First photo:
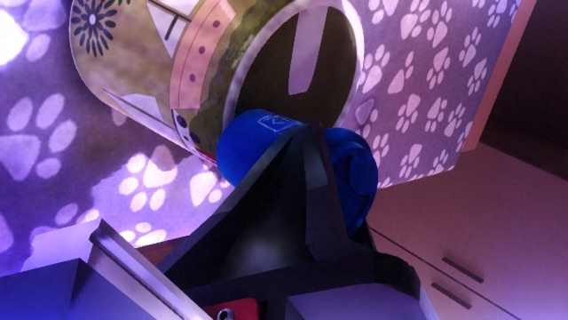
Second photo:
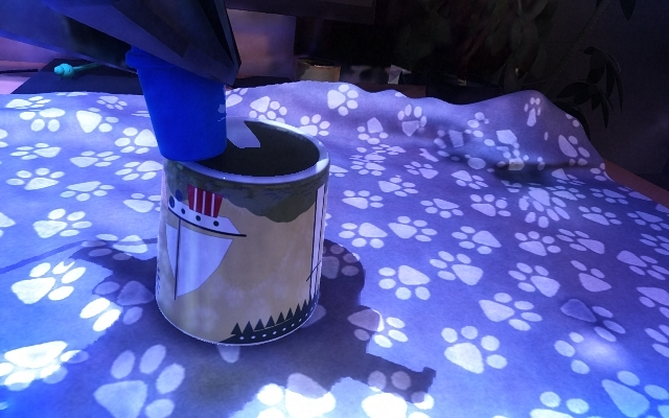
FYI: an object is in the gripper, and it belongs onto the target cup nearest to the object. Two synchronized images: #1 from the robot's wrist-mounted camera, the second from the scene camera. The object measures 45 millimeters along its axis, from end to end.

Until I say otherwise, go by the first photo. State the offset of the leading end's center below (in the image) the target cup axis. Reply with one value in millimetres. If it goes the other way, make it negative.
25.1

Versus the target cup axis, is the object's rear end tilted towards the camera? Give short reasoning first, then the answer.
If it were straight, the object would be seen about 52° from end-on
It's seen about 43° from end-on
Its rear end leans 52 - 43 = 9° towards the camera, so its leading end points away from the camera
Answer: yes

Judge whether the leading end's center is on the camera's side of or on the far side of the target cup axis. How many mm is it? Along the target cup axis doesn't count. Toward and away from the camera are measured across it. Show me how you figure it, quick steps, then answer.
The first photo: leading end at (247,145), target cup at (299,92)
The second photo: leading end at (194,151), target cup at (249,146)
Let g be the gap along the axis, d the offset away from the first photo's camera, and s the offset downward in the first photo
s ≈ 25.1 mm
In the first photo it looks -8.1 mm out along the axis: 0.81 g + 0.59 d - 0.04 s = -8.1
In the second photo it looks -22.7 mm across the axis (right is positive): 0.98 d - 0.19 s = -22.7
Solving: g = 4.6 mm, d = -18.3 mm
Answer: camera's side, 18.3 mm

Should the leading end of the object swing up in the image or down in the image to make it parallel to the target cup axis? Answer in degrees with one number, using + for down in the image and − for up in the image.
-1
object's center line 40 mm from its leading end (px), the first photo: (329,193)
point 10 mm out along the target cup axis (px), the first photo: (319,102)
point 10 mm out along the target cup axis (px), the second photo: (250,126)
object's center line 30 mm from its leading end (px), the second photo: (183,78)
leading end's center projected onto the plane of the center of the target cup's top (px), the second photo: (194,161)
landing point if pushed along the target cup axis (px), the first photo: (238,140)
